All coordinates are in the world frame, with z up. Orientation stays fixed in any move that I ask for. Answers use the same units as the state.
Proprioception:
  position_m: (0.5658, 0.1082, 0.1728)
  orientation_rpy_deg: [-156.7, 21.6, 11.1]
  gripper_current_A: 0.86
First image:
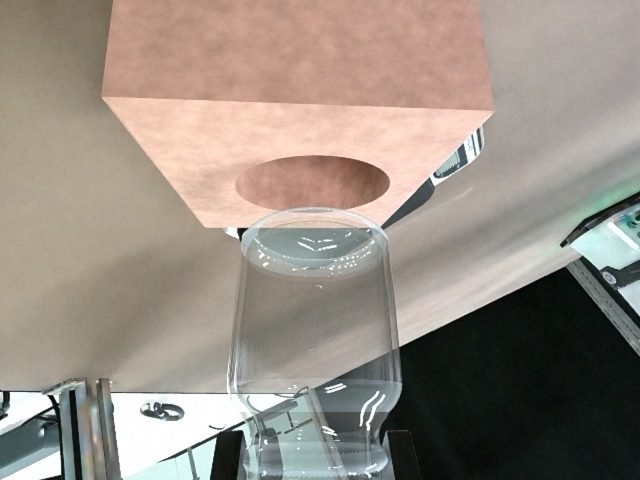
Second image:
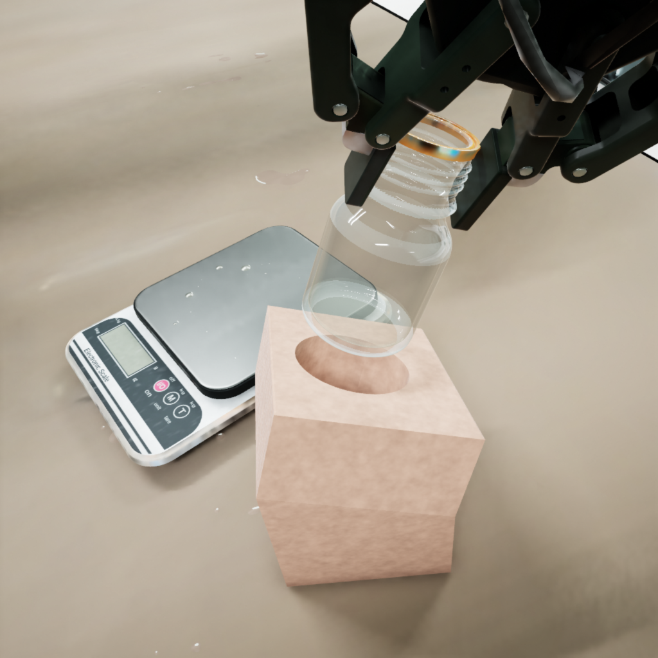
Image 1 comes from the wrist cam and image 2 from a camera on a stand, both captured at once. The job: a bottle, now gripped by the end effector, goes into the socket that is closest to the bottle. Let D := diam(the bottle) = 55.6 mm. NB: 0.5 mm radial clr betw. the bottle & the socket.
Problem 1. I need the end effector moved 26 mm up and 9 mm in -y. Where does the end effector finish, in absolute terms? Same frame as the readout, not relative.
(0.5658, 0.0992, 0.1988)
